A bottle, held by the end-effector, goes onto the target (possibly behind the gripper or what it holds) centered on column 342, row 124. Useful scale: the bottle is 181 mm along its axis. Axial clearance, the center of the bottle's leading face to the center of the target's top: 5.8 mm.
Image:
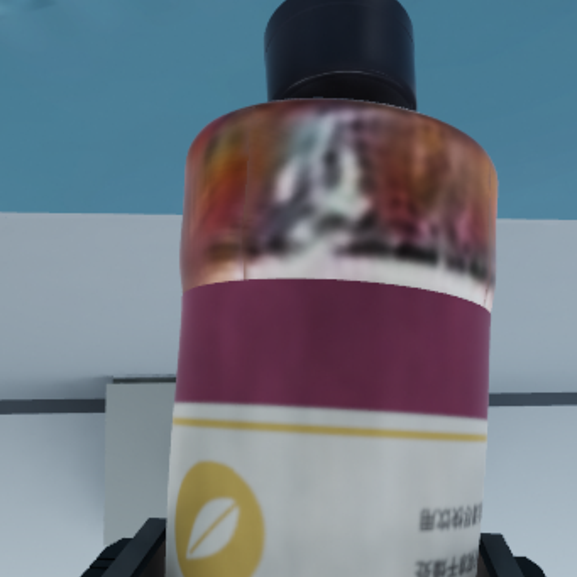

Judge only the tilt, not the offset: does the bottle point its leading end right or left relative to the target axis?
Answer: right
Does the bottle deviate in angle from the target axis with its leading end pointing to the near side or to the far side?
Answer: near side
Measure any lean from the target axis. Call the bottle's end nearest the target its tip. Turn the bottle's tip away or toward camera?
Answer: away
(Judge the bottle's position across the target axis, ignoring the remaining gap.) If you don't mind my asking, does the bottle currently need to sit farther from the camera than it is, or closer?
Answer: closer
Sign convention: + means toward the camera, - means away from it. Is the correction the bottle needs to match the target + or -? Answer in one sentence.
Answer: The correction is +.
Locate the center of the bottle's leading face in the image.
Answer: [342, 159]
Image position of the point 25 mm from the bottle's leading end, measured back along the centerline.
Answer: [335, 282]
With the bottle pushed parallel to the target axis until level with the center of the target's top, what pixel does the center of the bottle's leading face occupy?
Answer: [341, 134]
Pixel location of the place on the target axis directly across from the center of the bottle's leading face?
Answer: [343, 150]
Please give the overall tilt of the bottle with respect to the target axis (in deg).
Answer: 13
